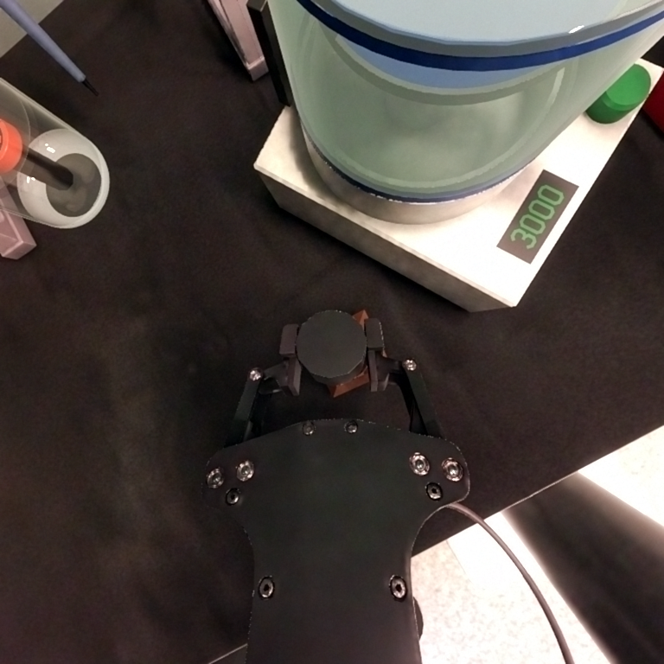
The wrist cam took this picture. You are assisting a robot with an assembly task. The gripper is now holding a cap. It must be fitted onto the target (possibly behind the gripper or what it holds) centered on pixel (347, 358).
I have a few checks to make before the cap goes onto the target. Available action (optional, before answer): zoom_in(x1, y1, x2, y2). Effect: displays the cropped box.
zoom_in(290, 290, 390, 390)
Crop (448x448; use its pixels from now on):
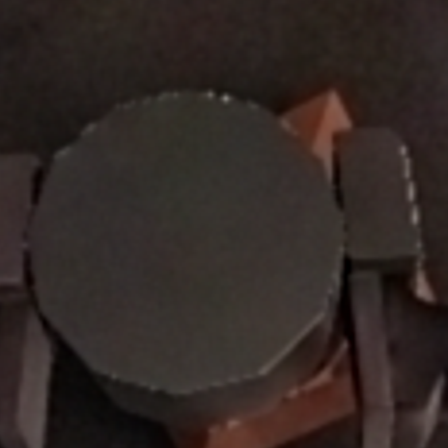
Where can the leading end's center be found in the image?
[200, 291]
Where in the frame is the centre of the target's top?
[256, 307]
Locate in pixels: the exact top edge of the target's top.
[256, 213]
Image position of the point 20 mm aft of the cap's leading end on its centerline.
[184, 240]
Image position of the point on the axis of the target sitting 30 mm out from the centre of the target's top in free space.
[244, 342]
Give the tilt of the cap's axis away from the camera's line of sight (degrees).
17.1 degrees
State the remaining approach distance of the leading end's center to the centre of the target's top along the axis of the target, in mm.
Can't tell exactly from nearly end-on: probably 0 to 14 mm. A side view would help.
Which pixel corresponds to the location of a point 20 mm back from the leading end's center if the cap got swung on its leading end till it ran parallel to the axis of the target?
[182, 311]
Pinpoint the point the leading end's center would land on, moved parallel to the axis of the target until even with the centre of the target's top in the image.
[205, 286]
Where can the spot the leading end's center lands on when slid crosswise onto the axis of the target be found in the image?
[254, 314]
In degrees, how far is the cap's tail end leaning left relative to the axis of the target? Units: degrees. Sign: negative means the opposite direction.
-0.2
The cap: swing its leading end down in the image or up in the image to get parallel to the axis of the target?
up
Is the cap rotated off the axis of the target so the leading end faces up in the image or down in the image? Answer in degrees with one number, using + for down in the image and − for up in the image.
22.5
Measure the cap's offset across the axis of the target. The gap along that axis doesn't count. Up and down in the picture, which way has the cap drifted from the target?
Up
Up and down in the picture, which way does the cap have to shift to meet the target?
Down
